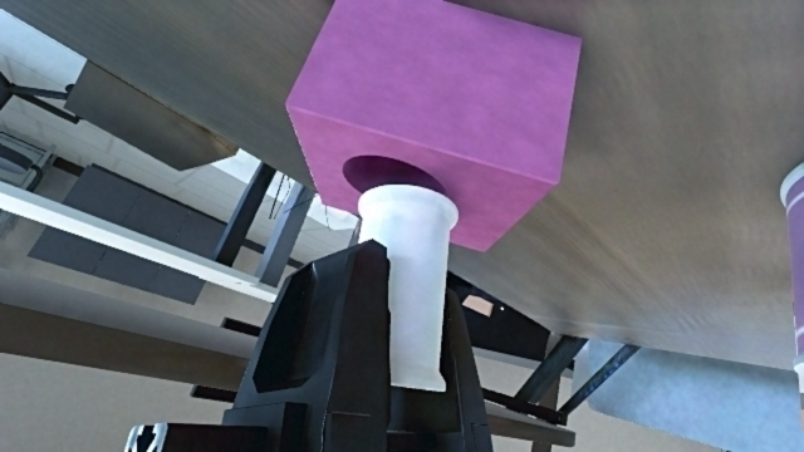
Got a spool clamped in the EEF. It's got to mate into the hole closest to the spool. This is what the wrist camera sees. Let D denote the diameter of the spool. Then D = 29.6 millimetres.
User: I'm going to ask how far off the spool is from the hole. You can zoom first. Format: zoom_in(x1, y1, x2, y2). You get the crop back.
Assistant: zoom_in(190, 120, 520, 450)
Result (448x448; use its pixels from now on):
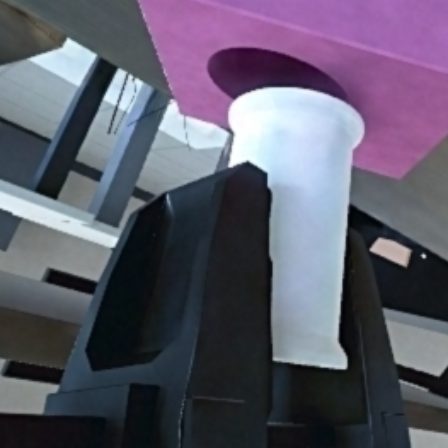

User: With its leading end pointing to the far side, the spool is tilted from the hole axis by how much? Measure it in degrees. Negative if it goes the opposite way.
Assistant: +5

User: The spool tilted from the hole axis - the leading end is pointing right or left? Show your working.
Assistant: Leading end at x=296, y=121
30 mm back along its center line: x=278, y=258
If it were straight, that would be at x=255, y=255
The difference has a component of 22.2 px right
At about 5.07 px/mm, that's 22.2 / 5.07 = 4.4 mm
Its back end leans asin(4.4 / 30) = 8° that way, so its leading end points left
So: left
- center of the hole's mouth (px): x=277, y=90
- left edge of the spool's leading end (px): x=229, y=109
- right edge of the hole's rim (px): x=347, y=112
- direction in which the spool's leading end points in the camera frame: [0.12, -0.90, 0.41]
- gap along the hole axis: 5.9 mm
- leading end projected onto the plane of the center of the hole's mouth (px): x=303, y=98
